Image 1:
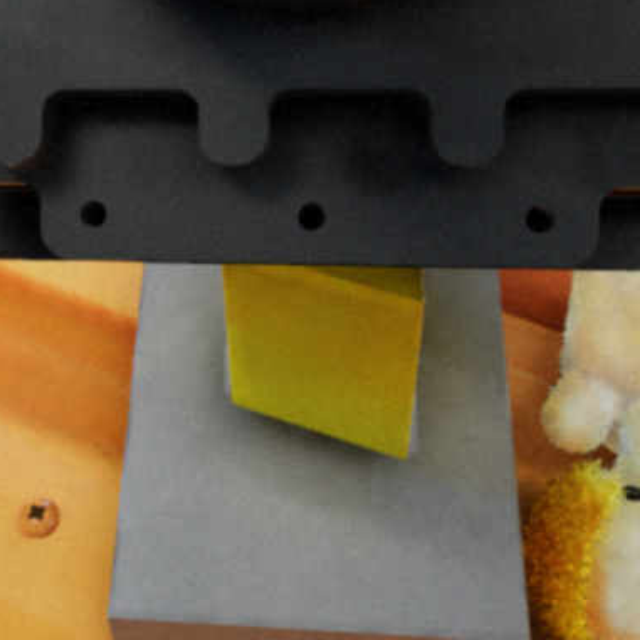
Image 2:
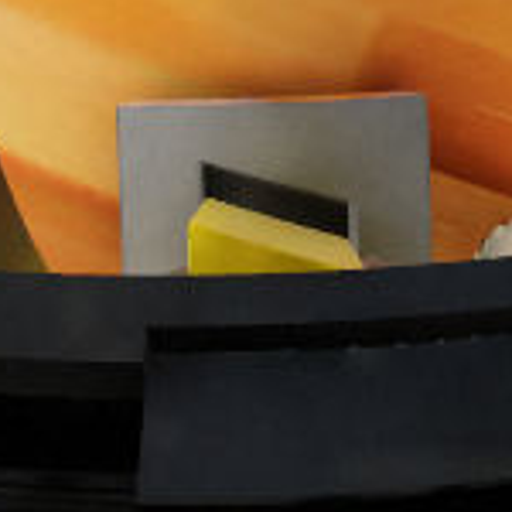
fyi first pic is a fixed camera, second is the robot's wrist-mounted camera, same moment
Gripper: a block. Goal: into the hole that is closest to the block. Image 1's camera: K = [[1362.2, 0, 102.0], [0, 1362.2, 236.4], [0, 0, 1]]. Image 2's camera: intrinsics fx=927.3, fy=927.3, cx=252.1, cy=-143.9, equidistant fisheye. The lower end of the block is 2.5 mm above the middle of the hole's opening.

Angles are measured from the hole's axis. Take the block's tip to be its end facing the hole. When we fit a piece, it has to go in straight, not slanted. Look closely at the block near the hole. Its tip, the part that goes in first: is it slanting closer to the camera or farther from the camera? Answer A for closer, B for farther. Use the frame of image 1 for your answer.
A
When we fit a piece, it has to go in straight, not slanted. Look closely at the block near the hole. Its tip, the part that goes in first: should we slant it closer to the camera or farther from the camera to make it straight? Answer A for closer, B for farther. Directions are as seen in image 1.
B
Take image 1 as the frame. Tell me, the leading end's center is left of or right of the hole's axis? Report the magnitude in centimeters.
Left, 0.01 cm
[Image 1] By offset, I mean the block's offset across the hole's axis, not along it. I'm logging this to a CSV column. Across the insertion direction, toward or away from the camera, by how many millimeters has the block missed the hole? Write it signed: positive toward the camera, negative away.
5.3
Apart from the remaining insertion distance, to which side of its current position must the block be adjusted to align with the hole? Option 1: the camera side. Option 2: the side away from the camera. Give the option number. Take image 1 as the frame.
2
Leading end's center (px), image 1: (318, 331)
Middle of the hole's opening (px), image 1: (319, 313)
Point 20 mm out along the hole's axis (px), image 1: (322, 242)
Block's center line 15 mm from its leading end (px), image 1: (318, 274)
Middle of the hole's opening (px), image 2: (280, 286)
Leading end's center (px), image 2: (280, 315)
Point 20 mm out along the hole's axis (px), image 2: (283, 314)
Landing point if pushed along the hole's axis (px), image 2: (280, 312)
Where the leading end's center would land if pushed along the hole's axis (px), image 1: (318, 339)
